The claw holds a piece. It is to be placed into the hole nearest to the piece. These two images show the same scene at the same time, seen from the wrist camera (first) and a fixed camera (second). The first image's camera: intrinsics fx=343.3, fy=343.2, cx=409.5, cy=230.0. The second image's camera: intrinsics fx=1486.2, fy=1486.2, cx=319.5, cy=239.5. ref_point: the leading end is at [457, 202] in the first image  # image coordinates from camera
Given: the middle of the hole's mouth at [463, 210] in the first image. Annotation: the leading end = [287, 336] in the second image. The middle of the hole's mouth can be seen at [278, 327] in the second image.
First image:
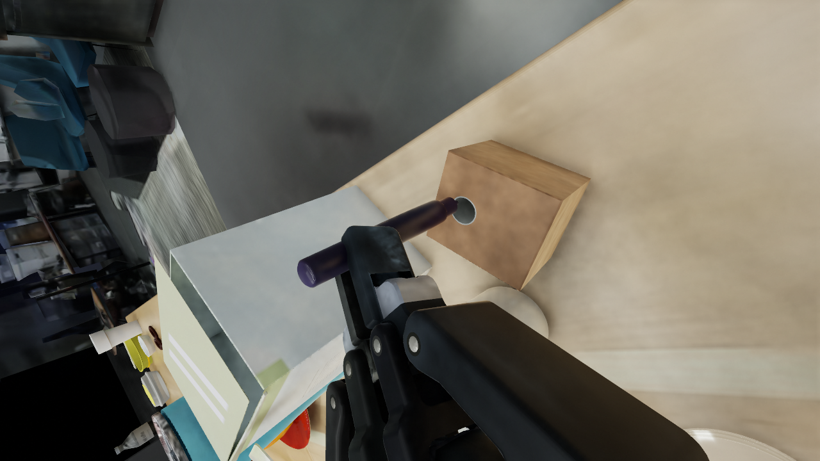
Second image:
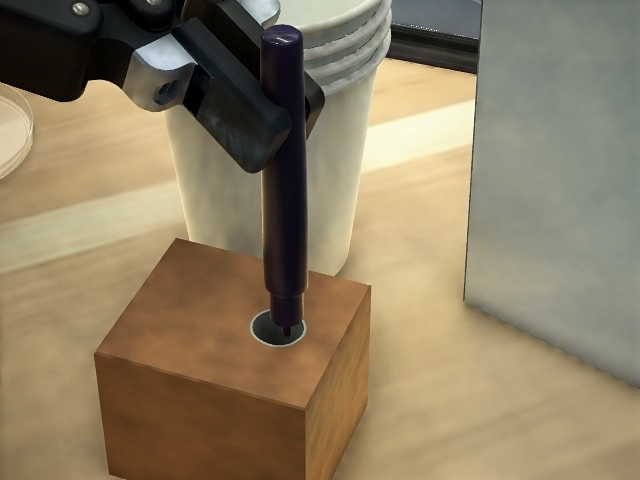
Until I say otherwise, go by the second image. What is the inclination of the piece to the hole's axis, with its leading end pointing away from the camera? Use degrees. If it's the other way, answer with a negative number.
-0.6
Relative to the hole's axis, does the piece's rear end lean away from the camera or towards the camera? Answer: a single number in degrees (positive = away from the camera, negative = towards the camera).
0.6
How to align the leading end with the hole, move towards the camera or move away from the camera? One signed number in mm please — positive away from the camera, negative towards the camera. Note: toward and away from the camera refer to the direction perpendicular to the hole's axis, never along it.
5
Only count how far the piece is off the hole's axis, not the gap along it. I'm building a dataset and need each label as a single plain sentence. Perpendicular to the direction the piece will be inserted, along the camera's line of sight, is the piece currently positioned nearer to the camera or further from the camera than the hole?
It is positioned nearer to the camera.
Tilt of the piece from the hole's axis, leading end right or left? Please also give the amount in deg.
Right, 0.5°
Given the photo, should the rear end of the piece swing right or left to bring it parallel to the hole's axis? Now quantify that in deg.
Right, 0.5°
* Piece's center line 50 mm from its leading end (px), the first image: [397, 231]
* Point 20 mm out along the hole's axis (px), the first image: [442, 221]
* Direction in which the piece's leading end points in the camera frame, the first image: [0.62, -0.31, 0.72]
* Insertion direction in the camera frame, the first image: [0.62, -0.30, 0.72]
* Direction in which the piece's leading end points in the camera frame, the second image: [0.01, 0.78, 0.62]
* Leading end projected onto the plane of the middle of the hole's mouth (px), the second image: [287, 339]
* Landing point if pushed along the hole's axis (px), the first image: [458, 201]
